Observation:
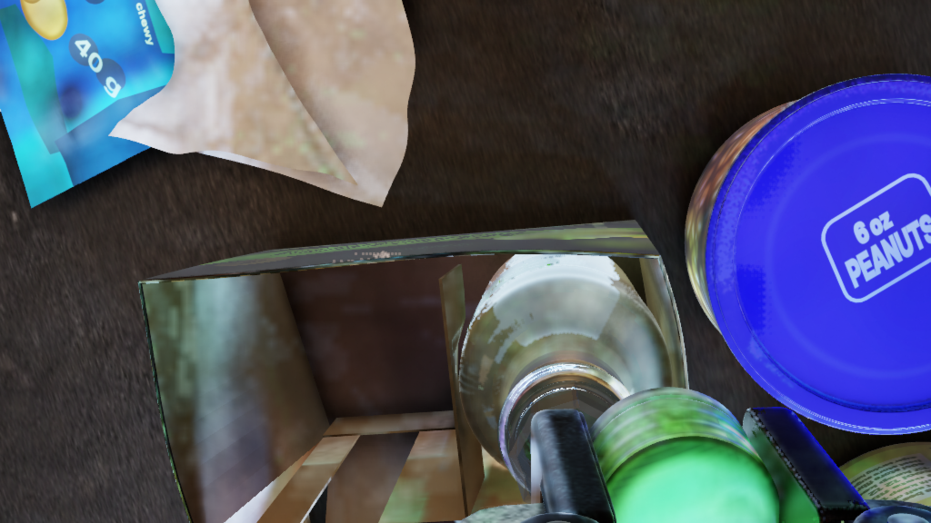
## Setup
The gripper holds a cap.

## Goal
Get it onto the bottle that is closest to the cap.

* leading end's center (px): [663, 467]
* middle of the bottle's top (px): [572, 462]
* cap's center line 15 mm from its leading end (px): [683, 515]
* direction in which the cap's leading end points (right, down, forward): [-0.01, -0.26, 0.97]
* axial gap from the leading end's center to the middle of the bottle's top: 14.1 mm
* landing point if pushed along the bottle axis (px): [654, 442]

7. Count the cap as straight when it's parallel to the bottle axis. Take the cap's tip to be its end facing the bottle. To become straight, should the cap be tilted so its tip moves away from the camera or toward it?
It should be tilted so its tip moves away from the camera.

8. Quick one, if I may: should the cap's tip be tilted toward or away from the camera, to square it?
Away

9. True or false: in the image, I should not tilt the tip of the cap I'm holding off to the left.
True
